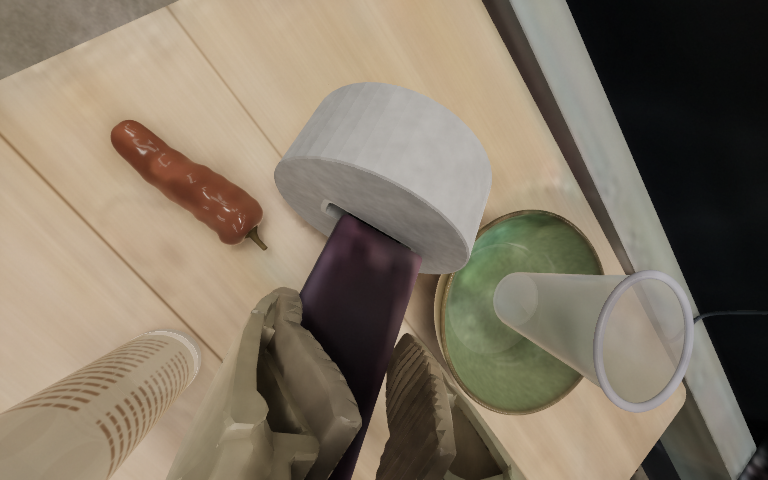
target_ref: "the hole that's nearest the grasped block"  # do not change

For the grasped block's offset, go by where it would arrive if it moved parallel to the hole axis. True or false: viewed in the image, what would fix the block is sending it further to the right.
False

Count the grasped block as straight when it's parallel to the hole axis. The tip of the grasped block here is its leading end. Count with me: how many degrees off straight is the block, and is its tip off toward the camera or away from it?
5 degrees, away from the camera.

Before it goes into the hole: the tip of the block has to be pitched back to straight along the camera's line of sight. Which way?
Toward the lens

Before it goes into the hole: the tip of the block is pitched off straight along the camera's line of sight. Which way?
Away from the lens
